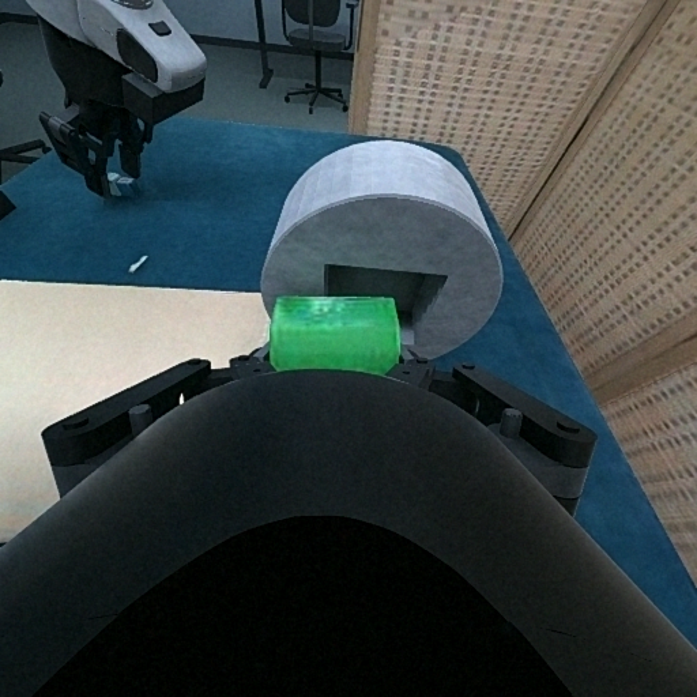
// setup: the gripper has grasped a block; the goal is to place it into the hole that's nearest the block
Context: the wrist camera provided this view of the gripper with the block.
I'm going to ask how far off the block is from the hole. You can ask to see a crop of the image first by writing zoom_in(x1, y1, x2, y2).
zoom_in(150, 90, 540, 480)
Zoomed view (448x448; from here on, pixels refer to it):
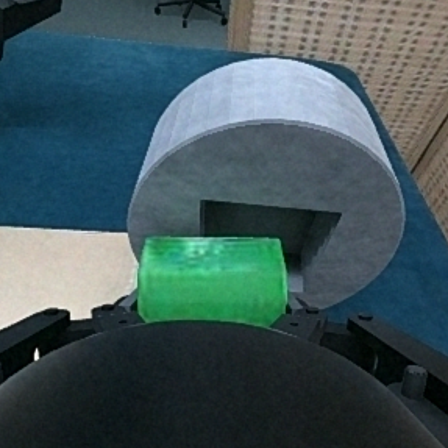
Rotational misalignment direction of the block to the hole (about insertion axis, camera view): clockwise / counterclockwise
counterclockwise
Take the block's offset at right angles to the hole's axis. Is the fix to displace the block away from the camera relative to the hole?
No
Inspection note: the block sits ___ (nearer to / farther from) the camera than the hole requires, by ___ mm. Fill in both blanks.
Farther from, 14 mm
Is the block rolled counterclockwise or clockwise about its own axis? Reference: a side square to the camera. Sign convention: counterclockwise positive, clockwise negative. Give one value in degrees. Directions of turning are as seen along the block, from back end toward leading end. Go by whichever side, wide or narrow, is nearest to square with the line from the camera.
1
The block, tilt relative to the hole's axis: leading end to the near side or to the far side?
Far side
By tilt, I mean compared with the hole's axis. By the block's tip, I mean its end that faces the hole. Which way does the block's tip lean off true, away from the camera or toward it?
Away
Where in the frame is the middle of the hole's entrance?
x=260, y=253
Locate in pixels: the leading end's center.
x=213, y=283
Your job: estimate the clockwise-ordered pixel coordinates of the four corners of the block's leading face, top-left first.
x=145, y=235, x=279, y=237, x=265, y=320, x=161, y=319
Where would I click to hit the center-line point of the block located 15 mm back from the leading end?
x=213, y=304
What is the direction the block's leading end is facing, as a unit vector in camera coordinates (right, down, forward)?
[-0.02, -0.72, 0.70]
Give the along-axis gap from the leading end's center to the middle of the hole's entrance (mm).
10 mm
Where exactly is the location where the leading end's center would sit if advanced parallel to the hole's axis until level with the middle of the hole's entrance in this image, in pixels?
x=214, y=268
